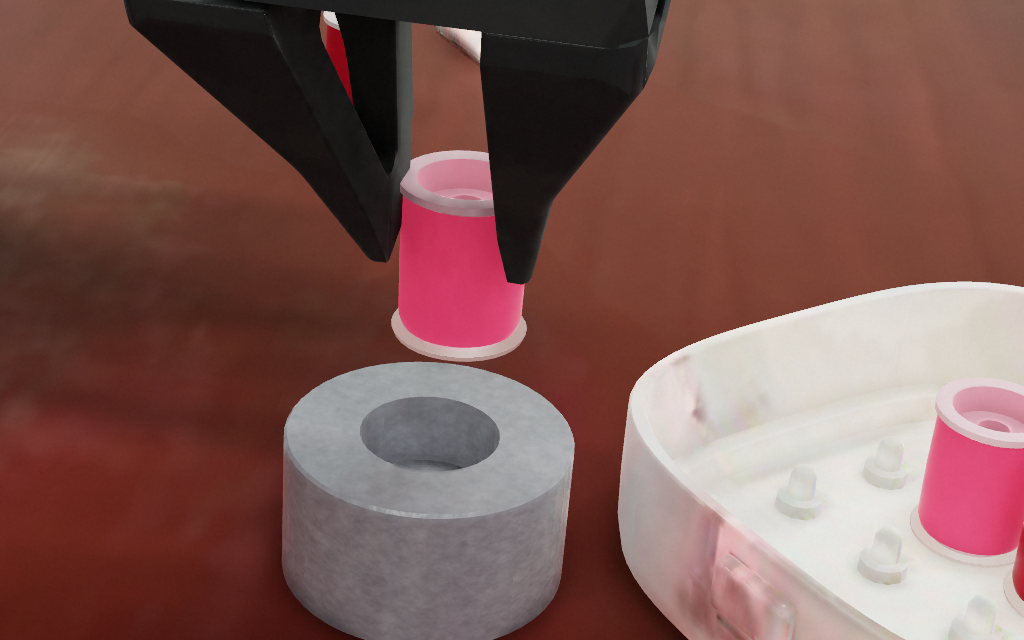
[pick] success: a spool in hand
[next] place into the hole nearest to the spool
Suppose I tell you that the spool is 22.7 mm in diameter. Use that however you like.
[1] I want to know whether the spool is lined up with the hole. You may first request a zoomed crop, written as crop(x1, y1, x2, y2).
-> crop(230, 100, 710, 580)
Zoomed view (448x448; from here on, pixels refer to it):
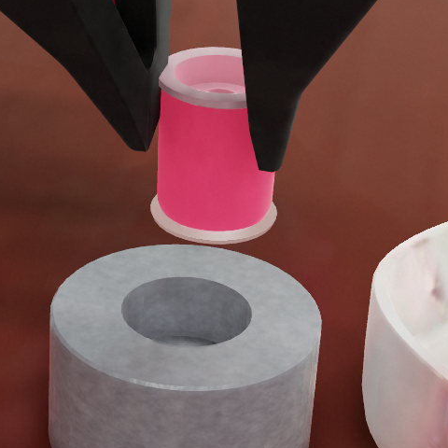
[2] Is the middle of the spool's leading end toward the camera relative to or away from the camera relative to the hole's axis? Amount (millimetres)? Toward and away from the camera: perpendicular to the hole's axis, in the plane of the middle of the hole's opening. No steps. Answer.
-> 1.1 mm toward
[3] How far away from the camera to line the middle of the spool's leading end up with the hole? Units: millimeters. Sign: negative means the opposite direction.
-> +1.1
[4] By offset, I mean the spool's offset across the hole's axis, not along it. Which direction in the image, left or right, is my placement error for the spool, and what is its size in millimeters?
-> Right, 3.8 mm
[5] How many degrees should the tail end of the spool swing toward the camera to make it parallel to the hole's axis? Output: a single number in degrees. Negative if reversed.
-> 0
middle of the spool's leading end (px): [213, 213]
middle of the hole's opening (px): [186, 310]
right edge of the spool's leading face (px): [276, 217]
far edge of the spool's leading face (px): [215, 184]
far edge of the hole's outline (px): [189, 277]
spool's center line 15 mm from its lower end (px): [218, 138]
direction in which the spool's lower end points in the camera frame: [-0.07, 0.88, 0.47]
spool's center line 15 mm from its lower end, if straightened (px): [218, 138]
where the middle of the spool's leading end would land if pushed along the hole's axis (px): [206, 314]
